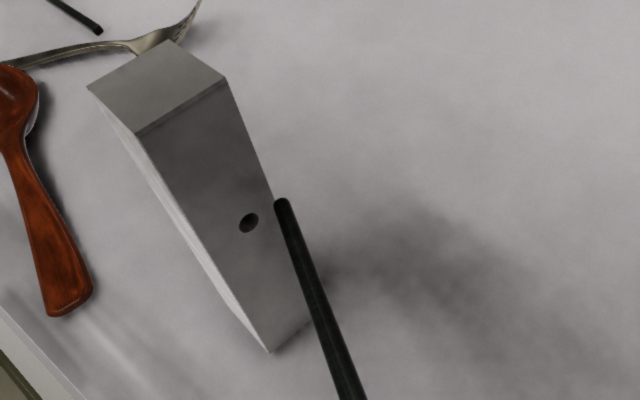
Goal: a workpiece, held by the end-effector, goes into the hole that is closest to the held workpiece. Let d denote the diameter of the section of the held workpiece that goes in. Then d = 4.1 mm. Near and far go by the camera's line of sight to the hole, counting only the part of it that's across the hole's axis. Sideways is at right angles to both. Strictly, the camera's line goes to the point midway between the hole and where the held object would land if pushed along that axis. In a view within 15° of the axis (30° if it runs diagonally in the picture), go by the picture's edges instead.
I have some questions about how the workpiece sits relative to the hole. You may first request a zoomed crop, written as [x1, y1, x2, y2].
[190, 120, 380, 310]
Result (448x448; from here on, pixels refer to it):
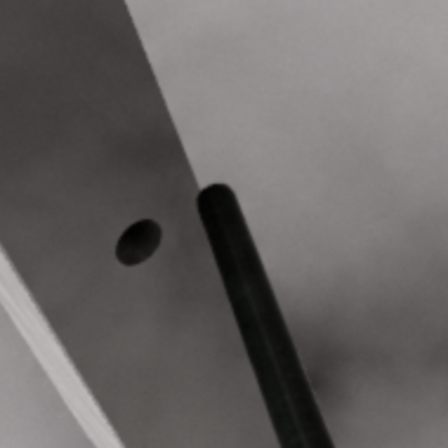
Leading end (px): (213, 192)
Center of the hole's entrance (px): (139, 242)
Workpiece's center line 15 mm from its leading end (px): (255, 307)
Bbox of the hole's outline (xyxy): [115, 219, 161, 265]
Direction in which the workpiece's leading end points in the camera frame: [-0.30, -0.67, 0.68]
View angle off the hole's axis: 48°
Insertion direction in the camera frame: [-0.63, -0.49, 0.61]
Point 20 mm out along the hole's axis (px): (261, 358)
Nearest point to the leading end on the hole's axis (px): (162, 264)
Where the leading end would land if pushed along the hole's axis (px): (189, 172)
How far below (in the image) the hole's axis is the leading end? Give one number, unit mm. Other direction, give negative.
-8
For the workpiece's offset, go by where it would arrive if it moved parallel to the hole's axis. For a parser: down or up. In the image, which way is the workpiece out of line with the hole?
up
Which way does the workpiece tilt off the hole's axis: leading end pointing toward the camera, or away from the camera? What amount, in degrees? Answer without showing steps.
7° away
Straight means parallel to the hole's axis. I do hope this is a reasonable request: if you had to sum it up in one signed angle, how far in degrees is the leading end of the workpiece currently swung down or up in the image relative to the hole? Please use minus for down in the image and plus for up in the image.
+21°
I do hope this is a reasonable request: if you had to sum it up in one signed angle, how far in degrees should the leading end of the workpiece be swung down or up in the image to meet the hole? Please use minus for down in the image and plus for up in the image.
-21°
